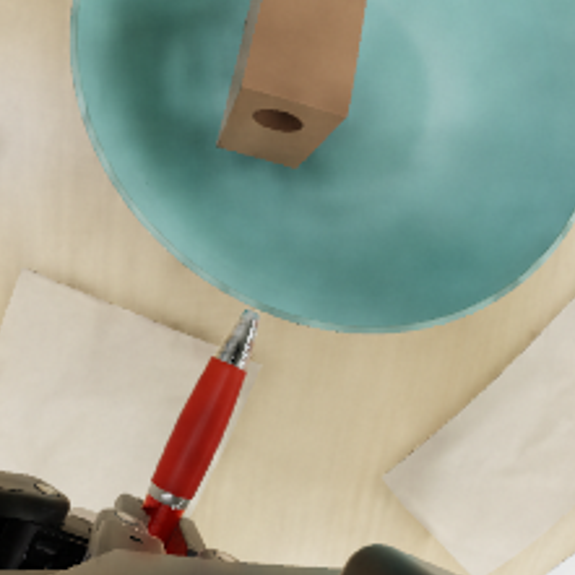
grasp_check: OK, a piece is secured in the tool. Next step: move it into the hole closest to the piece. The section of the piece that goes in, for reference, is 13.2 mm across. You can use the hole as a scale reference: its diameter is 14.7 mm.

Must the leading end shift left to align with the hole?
Yes
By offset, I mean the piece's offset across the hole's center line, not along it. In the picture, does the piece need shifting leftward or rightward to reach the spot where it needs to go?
It needs shifting leftward.
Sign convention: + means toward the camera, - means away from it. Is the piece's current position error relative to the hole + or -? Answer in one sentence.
The error is +.
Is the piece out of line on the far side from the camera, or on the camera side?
On the camera side, 3.0 mm.
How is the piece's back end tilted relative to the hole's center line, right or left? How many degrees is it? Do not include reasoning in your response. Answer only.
Left, 11.2°
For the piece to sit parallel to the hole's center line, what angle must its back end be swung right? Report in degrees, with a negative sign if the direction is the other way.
11.2
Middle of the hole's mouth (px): (277, 120)
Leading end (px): (253, 311)
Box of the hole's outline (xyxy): [252, 109, 303, 131]
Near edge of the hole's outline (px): (279, 110)
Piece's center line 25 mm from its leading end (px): (214, 398)
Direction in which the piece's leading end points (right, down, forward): [0.41, -0.91, -0.07]
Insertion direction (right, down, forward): [0.23, -0.97, -0.05]
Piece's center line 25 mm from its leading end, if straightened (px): (231, 404)
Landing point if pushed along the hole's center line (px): (294, 120)
